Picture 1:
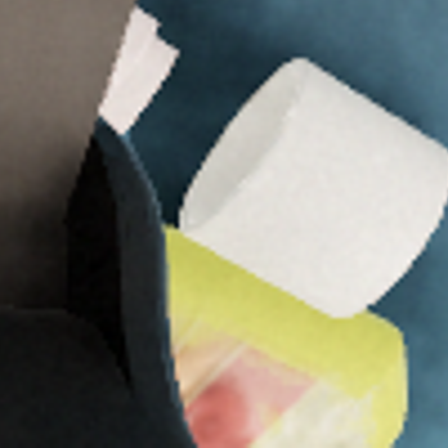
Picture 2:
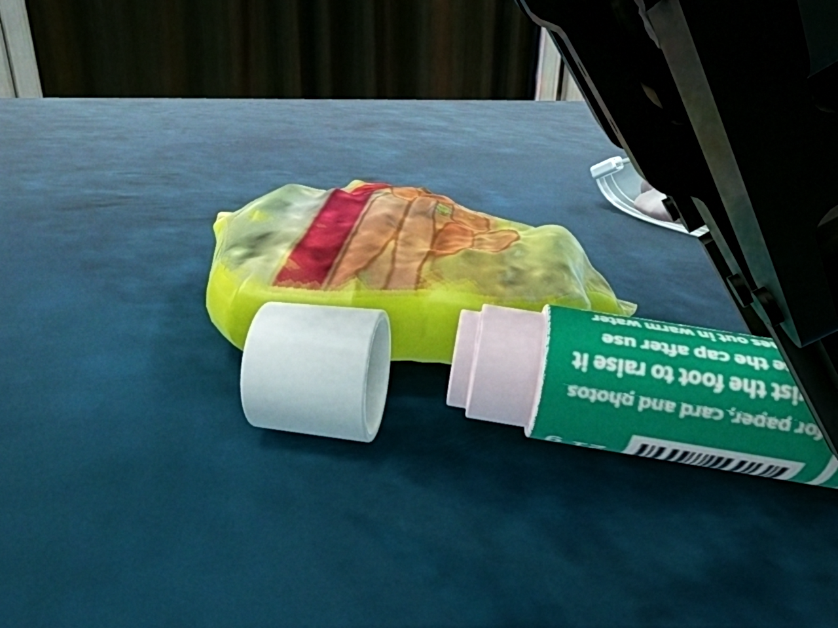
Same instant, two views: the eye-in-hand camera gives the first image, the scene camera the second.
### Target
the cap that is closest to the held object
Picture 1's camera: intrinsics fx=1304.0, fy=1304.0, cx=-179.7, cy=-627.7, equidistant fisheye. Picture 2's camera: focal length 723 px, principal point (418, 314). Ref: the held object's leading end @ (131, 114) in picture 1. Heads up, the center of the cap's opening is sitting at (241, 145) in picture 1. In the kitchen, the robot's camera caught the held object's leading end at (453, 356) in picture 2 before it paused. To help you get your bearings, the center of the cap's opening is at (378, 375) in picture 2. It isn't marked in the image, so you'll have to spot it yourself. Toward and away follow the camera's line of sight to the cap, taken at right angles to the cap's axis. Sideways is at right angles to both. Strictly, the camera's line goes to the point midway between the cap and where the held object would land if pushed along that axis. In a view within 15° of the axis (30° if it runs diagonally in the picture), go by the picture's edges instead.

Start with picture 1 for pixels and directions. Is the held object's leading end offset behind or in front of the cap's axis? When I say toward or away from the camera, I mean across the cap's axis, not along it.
in front

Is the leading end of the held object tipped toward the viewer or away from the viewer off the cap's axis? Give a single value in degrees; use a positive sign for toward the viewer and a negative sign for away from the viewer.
5

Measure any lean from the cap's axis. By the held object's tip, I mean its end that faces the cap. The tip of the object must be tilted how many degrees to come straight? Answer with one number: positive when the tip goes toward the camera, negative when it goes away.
-5°

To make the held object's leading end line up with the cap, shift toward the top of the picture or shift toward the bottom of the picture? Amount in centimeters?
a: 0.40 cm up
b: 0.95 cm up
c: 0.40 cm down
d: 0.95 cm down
a

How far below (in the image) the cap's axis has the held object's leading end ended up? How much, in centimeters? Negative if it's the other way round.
0.40
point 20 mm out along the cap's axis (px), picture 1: (111, 63)
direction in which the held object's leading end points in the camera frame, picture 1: [0.77, 0.47, -0.43]
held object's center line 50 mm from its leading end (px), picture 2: (712, 398)
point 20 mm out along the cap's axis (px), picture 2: (478, 386)
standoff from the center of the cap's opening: 1.46 cm
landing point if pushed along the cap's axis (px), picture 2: (380, 349)
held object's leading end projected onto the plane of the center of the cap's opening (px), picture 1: (228, 175)
